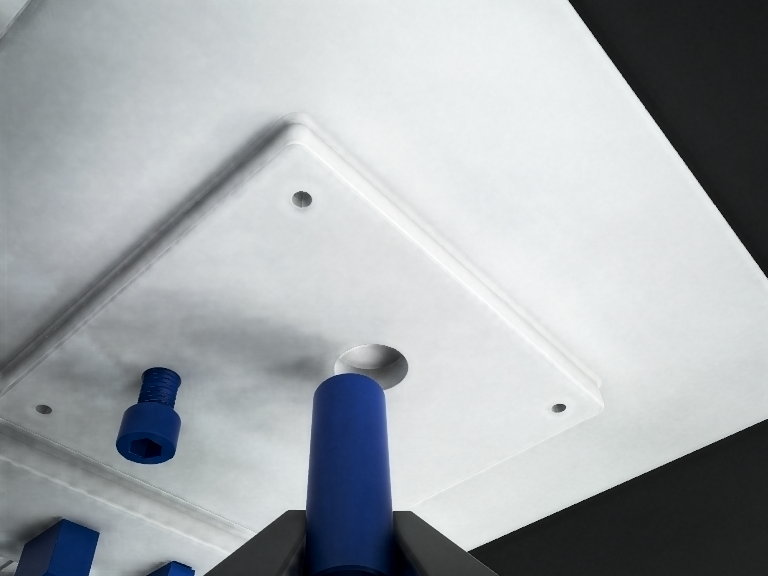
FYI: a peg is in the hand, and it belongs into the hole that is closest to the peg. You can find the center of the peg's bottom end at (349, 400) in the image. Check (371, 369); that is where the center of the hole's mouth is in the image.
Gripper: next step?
Tilt the peg's back end 10.7° away from the viewer, pivoting on its leading end. Move the peg 5 mm to the right and 3 mm away from the viewer. Then guide it straight in.
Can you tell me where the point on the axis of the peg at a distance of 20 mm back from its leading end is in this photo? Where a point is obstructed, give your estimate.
(349, 467)
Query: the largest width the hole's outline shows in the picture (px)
73
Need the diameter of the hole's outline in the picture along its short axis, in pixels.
47
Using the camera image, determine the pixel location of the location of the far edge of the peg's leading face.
(350, 426)
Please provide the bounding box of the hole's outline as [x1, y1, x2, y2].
[335, 344, 407, 392]
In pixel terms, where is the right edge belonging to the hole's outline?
(407, 368)
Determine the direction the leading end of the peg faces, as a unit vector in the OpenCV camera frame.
[-0.04, -0.53, 0.84]
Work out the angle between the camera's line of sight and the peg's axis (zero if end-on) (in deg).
41.2
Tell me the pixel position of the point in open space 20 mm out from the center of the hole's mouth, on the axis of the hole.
(374, 440)
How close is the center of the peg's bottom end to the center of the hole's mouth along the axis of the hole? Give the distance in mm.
11 mm
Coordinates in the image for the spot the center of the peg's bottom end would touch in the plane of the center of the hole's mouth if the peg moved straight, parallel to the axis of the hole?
(348, 362)
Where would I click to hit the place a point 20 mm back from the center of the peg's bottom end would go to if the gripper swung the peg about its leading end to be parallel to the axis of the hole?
(350, 478)
